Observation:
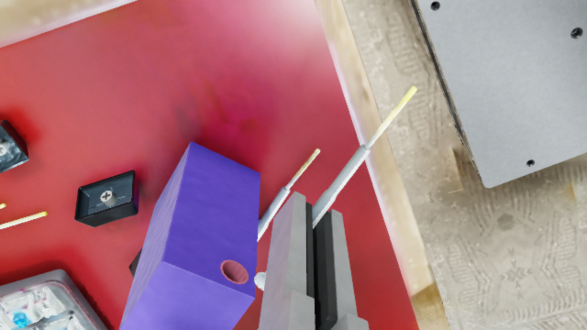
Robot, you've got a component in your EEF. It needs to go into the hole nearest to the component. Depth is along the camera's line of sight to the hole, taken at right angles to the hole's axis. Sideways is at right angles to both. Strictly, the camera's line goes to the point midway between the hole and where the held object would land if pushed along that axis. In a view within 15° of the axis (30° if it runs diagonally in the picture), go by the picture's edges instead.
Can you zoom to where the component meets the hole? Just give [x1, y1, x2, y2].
[200, 200, 330, 330]
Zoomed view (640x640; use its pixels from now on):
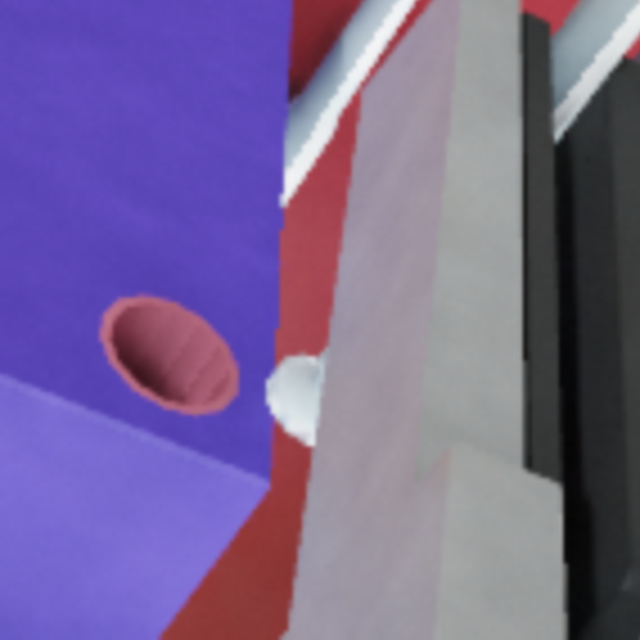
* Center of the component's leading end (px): [307, 413]
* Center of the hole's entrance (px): [170, 354]
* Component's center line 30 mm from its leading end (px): [536, 115]
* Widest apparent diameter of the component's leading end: 102 px
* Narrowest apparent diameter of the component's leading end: 61 px
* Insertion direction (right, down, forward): [-0.50, 0.74, 0.45]
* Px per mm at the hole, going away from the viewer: 9.1
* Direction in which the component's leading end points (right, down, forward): [-0.52, 0.73, 0.44]
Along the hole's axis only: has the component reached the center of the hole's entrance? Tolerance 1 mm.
Yes
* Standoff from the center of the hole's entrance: 0.5 mm
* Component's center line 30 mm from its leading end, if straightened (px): [527, 114]
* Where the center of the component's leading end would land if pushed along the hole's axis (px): [303, 418]
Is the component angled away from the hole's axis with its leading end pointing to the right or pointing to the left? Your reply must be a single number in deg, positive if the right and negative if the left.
-1
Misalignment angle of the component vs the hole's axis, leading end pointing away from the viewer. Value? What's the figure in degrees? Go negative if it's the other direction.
-1
